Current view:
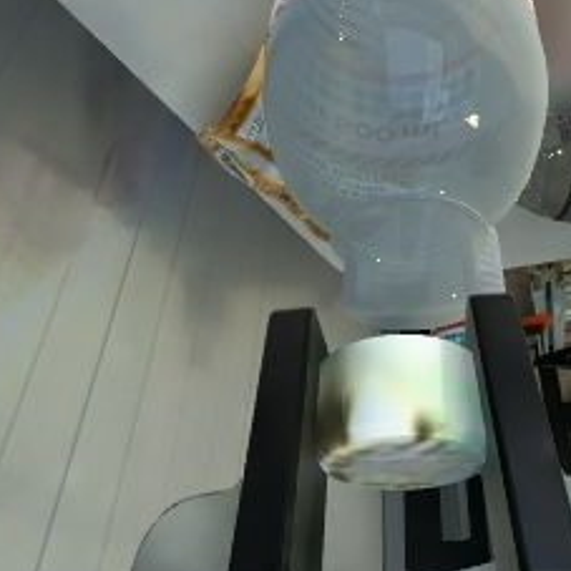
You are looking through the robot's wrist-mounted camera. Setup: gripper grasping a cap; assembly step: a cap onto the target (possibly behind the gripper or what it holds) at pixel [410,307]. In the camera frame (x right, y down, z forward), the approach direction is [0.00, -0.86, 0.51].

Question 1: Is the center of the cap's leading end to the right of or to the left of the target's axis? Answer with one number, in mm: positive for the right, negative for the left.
-2.2
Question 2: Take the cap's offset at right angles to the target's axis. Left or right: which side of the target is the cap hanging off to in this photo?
left
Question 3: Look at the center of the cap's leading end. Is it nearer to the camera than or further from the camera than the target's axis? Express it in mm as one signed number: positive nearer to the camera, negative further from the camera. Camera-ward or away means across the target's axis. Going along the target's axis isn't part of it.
-1.6
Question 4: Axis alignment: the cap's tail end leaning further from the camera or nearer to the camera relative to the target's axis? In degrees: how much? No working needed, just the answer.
11.8° nearer
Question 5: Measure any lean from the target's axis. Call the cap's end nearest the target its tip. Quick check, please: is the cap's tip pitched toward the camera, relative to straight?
No
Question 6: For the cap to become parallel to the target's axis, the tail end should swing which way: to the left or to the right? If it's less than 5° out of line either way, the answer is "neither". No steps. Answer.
neither
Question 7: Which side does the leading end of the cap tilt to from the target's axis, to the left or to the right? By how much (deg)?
1.3° left
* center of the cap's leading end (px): (399, 376)
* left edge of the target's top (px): (342, 308)
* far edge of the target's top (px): (410, 330)
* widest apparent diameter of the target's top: 137 px
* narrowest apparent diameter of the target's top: 52 px
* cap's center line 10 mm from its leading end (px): (402, 437)
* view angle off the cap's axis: 64.0°
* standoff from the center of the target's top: 11.7 mm
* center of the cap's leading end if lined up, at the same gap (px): (412, 374)
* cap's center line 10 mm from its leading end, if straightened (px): (400, 441)
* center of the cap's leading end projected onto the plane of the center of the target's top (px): (398, 311)
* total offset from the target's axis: 2.7 mm
